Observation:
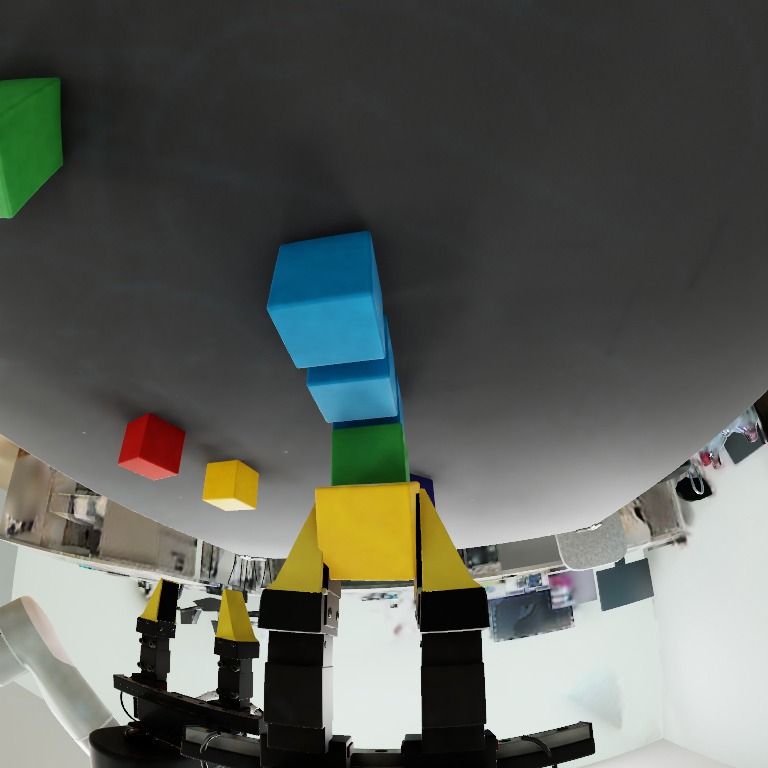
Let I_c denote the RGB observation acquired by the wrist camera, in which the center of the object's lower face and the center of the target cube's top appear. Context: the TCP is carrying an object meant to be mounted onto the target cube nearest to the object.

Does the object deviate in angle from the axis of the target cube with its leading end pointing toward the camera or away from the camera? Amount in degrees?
19 degrees toward

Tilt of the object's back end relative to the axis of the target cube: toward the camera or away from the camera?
away

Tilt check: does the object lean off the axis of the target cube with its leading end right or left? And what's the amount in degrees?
1 degree left

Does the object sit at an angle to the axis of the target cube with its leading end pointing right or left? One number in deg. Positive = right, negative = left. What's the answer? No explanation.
-1

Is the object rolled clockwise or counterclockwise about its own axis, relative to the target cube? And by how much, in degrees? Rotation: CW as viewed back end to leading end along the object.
5 degrees counterclockwise

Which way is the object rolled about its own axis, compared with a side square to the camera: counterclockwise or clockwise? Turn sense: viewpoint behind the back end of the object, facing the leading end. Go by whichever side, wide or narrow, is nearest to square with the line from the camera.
counterclockwise

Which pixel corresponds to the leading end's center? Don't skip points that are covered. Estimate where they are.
(371, 484)

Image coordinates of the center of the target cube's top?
(355, 402)

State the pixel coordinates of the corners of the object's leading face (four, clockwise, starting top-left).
(313, 487), (341, 485), (419, 481), (409, 483)

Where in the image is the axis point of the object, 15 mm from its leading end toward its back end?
(373, 528)

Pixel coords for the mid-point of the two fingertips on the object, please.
(373, 503)

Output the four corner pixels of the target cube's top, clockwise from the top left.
(305, 385), (390, 375), (398, 417), (326, 423)

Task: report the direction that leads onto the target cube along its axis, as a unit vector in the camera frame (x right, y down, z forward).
[-0.05, -0.84, 0.54]

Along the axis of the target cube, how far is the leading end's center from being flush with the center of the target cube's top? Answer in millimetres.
32.7 mm

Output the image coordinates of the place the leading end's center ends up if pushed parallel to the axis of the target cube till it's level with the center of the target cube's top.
(368, 401)

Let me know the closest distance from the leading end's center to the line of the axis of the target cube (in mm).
5.0
